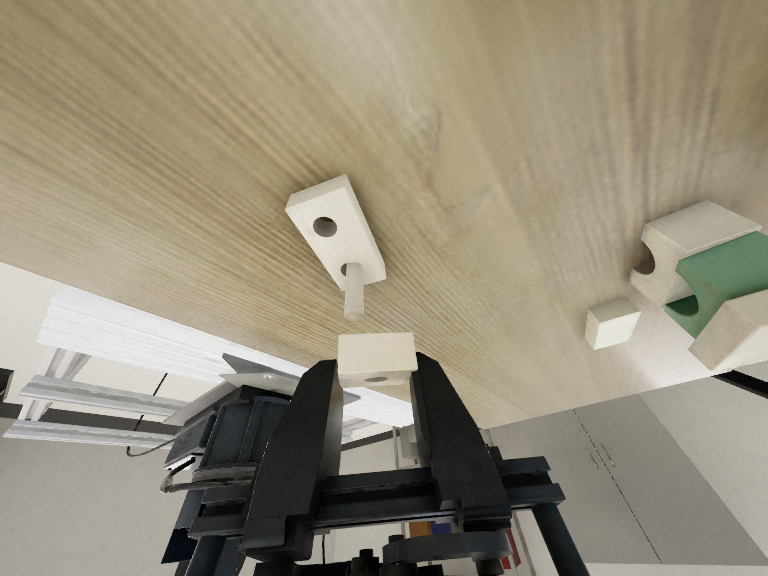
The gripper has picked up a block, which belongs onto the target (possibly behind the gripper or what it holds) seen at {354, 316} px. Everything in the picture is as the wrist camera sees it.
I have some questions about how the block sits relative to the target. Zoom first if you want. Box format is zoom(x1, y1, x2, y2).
zoom(320, 290, 440, 410)
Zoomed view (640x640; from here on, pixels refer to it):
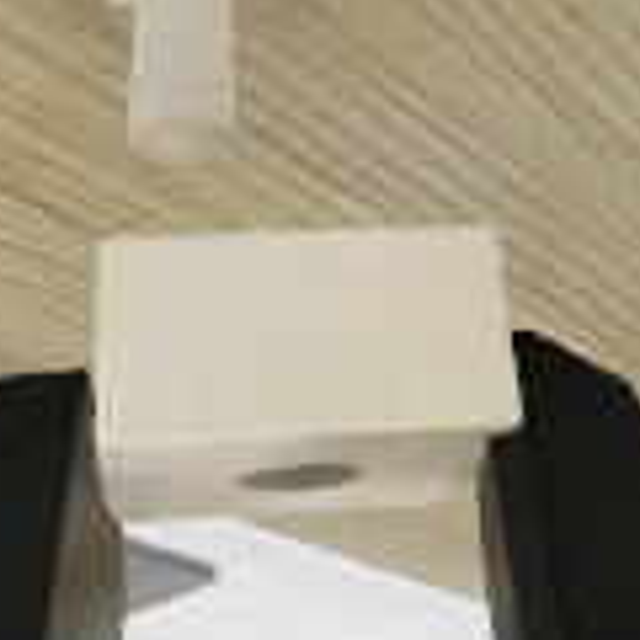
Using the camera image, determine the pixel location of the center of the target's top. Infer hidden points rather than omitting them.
(181, 140)
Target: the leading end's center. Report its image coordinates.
(286, 291)
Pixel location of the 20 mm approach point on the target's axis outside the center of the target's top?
(178, 349)
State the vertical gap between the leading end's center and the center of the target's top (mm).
13.4
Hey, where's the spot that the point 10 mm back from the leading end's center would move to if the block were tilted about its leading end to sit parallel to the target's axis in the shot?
(292, 404)
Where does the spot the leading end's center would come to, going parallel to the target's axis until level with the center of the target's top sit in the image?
(280, 159)
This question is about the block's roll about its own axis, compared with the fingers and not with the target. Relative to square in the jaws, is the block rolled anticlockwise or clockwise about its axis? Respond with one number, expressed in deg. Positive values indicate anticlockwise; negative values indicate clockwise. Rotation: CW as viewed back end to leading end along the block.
-9
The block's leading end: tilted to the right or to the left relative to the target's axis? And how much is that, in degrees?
1 degree left
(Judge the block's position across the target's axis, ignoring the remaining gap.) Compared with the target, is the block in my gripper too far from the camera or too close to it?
It's too far from the camera.
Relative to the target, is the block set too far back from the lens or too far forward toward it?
Too far back from the lens, 3.4 mm.
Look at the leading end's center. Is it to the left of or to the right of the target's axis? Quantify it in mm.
8.8 mm right
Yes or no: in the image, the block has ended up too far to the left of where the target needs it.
No
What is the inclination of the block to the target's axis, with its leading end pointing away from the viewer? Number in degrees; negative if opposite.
-11
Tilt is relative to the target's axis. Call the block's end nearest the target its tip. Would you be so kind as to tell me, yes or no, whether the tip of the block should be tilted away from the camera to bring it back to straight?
Yes
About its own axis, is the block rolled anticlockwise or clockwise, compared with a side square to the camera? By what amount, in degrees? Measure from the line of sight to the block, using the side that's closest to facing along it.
5 degrees clockwise
